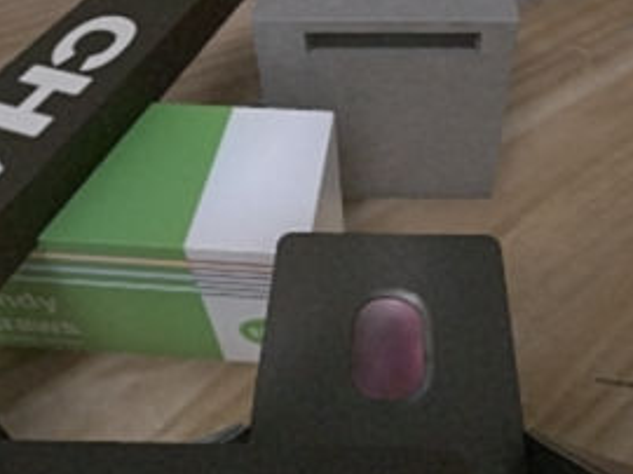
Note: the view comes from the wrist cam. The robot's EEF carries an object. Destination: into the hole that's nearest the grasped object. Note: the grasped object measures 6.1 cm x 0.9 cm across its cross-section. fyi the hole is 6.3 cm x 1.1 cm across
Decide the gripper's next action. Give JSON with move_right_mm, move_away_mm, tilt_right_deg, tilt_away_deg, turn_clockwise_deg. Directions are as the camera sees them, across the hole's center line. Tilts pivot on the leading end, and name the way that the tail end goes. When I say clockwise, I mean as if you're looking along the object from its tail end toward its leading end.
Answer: {"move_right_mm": 0.2, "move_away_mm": -9.4, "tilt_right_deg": 0, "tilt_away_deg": -3, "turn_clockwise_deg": -1}
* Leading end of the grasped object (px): (389, 240)
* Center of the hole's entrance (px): (392, 44)
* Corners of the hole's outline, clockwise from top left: (303, 32), (481, 32), (478, 56), (306, 55)
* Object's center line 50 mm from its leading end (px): (386, 444)
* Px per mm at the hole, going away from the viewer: 2.1
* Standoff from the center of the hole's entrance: 74.5 mm
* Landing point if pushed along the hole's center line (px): (391, 63)
